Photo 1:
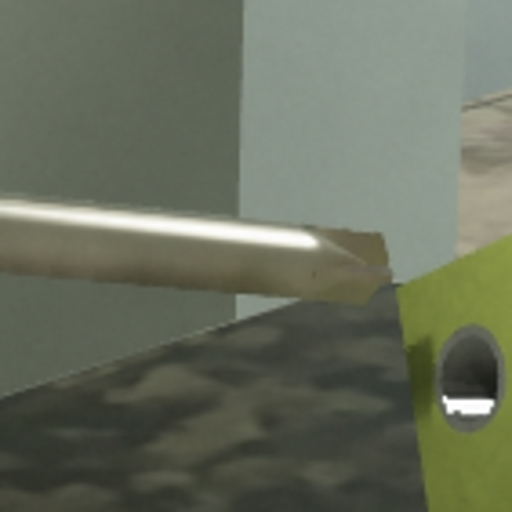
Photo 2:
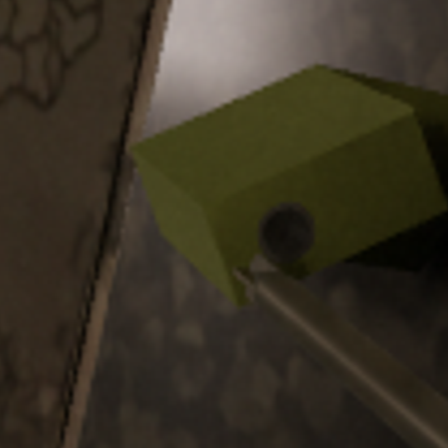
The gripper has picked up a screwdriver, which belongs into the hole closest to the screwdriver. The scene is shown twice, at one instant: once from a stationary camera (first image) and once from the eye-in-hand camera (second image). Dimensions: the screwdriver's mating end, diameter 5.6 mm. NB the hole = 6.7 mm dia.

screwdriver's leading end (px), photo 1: [384, 269]
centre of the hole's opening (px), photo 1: [469, 378]
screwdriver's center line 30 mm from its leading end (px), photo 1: [65, 238]
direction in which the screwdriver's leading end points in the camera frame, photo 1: [0.74, 0.15, 0.66]
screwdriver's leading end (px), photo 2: [250, 272]
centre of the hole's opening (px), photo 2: [286, 232]
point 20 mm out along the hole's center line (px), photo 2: [343, 275]
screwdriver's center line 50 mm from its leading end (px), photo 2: [416, 411]
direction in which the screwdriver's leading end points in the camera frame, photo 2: [-0.26, -0.03, 0.96]
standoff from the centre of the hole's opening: 7.5 mm
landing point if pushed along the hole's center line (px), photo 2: [231, 255]
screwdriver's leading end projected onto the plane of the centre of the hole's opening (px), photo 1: [456, 276]
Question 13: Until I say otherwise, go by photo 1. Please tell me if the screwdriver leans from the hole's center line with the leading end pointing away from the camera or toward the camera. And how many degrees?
away, 1°
